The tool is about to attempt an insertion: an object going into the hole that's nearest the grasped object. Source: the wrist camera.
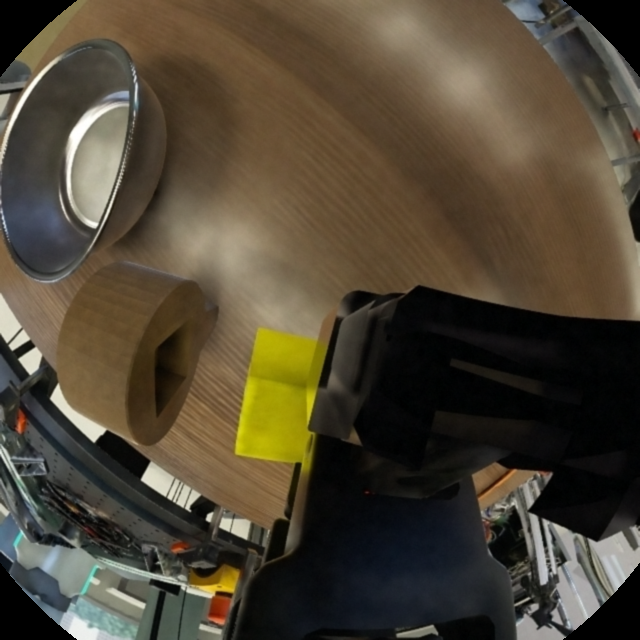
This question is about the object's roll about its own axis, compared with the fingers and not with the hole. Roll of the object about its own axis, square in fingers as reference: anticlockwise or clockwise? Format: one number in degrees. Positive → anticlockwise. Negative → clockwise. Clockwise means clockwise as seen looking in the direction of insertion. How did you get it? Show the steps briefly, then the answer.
Across its leading end, its midline runs from (238, 422) to (253, 347)
Square in the fingers, that would run from (238, 421) to (253, 347)
So it's rolled about 1° clockwise
So: -1
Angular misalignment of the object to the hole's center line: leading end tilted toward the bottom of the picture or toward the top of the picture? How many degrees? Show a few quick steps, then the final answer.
Leading end at (245, 388)
10 mm back along its center line: (277, 395)
If it were straight, that would be at (276, 397)
The difference has a component of 2.6 px toward the top of the picture
At about 3.24 px/mm, that's 2.6 / 3.24 = 0.8 mm
Its tail end leans asin(0.8 / 10) = 5° that way, so its leading end points toward the bottom of the picture
So: 5 degrees down
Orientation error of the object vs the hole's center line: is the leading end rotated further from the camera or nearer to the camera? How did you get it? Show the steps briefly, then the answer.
If it were straight, the object would be seen about 85° from end-on
It's seen about 90° from end-on
Its tail end leans 90 - 85 = 5° further from the camera, so its leading end points nearer to the camera
So: nearer
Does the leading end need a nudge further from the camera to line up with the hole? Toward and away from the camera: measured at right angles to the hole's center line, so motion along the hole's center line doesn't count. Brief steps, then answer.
Leading end at (245, 388), hole at (173, 365)
Gap along the axis ≈ 30.8 mm
Pushed straight in, it lands at (155, 358)
Its miss has a component of 19.3 px nearer to the camera
Scale that way ≈ 1.05 px/mm
Offset = 19.3 / 1.05 = 18.4 mm
So: yes
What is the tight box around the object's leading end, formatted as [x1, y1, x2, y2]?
[233, 325, 258, 455]
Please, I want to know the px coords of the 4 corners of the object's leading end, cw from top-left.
(258, 325), (233, 455), (243, 395), (247, 377)
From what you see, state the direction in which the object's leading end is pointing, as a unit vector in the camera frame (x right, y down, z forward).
[-0.95, -0.23, -0.21]
